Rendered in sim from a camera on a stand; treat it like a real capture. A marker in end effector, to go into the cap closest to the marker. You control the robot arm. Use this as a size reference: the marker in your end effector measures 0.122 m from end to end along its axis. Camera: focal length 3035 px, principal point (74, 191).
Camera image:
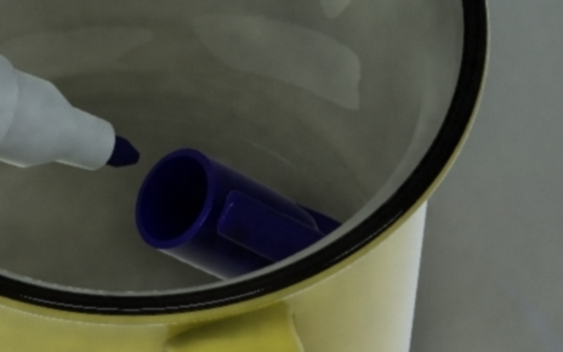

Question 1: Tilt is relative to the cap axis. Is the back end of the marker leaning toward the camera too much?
No

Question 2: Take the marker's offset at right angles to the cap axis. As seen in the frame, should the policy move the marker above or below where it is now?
Below

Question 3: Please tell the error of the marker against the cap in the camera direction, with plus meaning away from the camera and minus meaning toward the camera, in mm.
-6.4 mm

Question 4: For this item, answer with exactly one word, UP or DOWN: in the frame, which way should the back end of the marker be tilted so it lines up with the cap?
UP
